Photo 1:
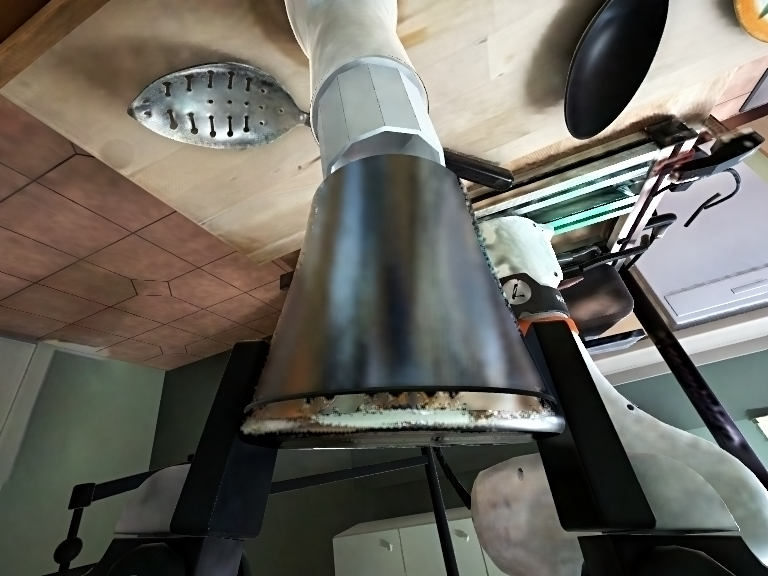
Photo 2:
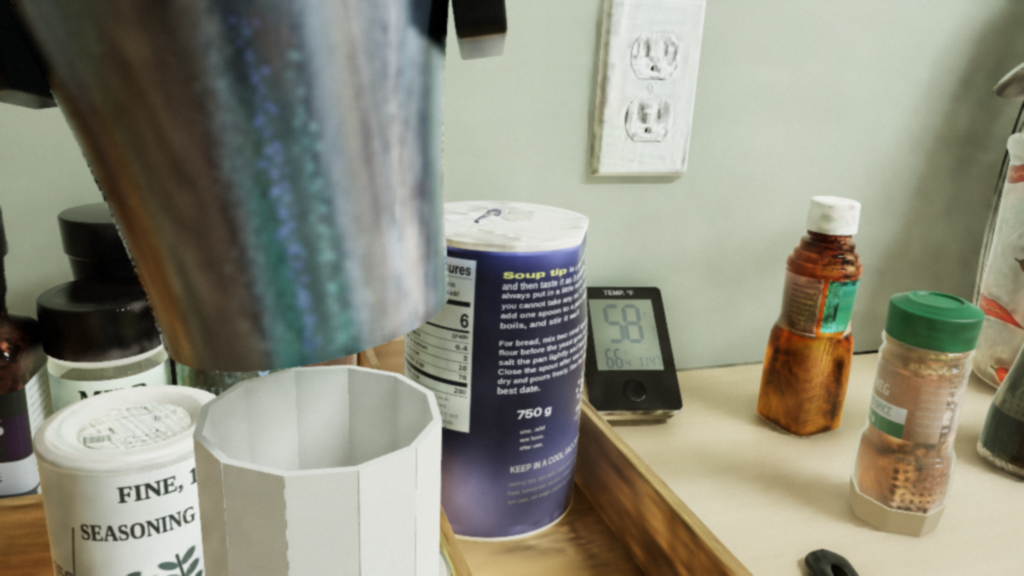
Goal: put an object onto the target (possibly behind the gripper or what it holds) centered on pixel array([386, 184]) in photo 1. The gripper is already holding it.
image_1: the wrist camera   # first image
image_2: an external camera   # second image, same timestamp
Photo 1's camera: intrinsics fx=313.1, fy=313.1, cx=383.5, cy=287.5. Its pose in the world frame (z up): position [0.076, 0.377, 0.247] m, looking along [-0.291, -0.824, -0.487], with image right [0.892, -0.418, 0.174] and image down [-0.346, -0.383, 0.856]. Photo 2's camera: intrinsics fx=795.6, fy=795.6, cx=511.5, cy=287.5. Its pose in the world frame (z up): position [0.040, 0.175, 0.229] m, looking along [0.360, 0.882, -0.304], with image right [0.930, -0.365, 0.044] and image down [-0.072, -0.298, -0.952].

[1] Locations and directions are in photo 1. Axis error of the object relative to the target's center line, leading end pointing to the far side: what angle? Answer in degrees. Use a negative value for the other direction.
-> -0.4
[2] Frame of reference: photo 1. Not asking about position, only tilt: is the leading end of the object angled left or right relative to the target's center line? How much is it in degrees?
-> Right, 9.0°
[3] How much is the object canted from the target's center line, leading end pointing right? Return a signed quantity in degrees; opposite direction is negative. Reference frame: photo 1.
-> 9.0
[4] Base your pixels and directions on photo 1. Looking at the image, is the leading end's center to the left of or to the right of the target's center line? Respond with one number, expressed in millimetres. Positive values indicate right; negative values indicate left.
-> -1
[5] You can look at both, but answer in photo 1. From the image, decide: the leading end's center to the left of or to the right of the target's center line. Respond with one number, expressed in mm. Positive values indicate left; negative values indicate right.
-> 1
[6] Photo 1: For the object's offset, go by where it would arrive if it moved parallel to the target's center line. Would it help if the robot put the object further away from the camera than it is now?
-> Yes
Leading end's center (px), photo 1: [390, 218]
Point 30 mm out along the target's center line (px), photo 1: [404, 255]
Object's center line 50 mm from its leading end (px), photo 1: [397, 388]
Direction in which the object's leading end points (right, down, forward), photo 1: [-0.02, -0.89, 0.46]
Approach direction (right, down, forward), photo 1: [-0.17, -0.86, 0.49]
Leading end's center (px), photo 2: [311, 311]
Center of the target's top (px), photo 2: [321, 412]
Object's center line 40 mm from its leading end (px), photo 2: [261, 70]
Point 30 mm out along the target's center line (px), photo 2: [316, 245]
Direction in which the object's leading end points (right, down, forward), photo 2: [0.11, 0.94, 0.33]
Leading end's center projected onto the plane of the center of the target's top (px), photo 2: [314, 405]
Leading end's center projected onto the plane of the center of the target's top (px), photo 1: [380, 179]
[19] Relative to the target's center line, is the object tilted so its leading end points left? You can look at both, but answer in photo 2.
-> No
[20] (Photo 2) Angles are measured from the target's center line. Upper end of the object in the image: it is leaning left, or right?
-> left
